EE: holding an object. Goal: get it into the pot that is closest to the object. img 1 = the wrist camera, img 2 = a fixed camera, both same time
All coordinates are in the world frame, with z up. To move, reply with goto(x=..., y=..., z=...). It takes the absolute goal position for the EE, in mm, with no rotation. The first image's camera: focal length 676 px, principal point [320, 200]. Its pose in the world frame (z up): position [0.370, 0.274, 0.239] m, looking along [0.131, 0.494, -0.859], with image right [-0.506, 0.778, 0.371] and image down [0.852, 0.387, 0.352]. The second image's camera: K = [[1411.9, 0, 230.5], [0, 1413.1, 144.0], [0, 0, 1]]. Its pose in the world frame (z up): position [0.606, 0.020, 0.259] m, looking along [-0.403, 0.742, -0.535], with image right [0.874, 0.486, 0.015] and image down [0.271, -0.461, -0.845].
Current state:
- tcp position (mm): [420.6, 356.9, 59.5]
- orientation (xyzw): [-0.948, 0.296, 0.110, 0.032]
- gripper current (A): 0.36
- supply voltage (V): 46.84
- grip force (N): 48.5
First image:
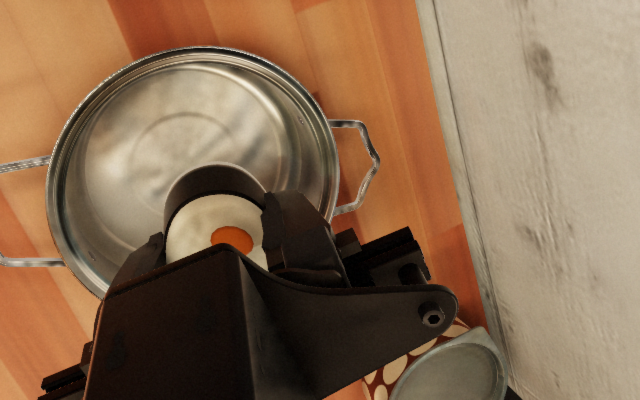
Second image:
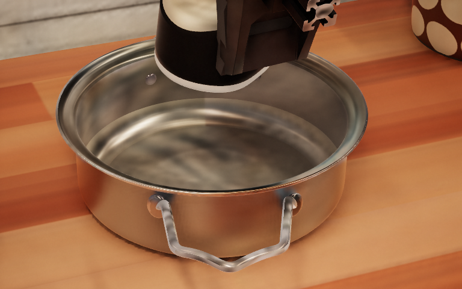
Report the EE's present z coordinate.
59.5 mm
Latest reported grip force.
48.5 N
